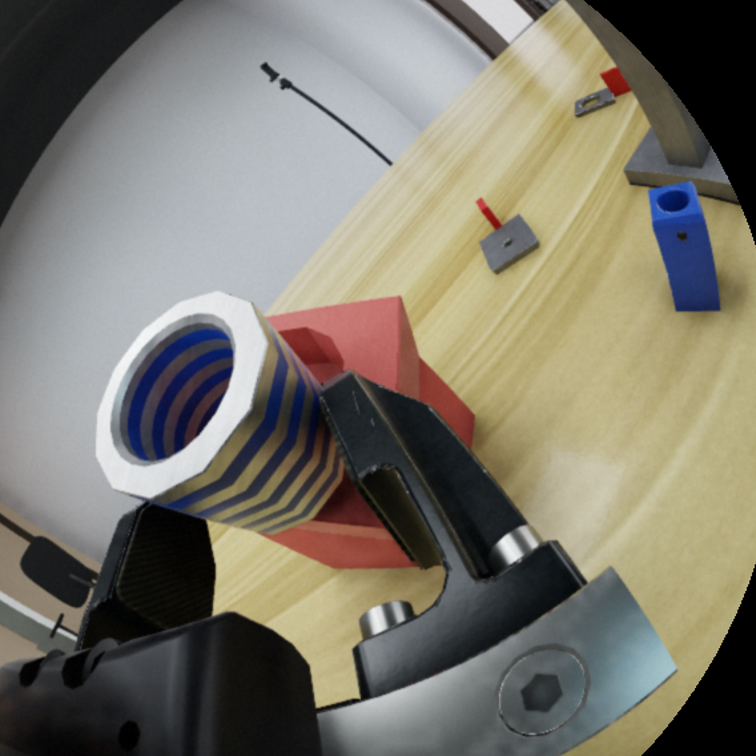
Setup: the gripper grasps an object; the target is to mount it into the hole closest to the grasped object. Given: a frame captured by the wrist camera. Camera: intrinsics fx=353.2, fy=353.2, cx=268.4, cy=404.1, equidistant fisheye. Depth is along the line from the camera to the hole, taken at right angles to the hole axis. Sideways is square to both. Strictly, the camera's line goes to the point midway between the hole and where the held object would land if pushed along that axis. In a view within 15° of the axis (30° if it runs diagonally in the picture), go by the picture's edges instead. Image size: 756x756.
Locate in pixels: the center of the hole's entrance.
[279, 382]
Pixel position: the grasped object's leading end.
[271, 454]
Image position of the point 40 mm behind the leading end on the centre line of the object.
[177, 392]
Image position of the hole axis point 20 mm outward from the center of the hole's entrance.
[250, 352]
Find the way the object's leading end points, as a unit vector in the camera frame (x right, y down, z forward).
[0.49, 0.43, 0.76]
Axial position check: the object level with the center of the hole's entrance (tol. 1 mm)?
no
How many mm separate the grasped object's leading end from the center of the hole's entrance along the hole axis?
11.1 mm
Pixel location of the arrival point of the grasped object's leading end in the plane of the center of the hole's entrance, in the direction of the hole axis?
[288, 465]
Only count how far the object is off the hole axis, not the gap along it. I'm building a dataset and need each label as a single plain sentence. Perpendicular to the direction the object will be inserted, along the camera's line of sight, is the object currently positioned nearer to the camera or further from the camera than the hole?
It is positioned nearer to the camera.
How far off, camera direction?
25.9 mm too close to the camera.
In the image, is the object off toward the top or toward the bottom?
Bottom
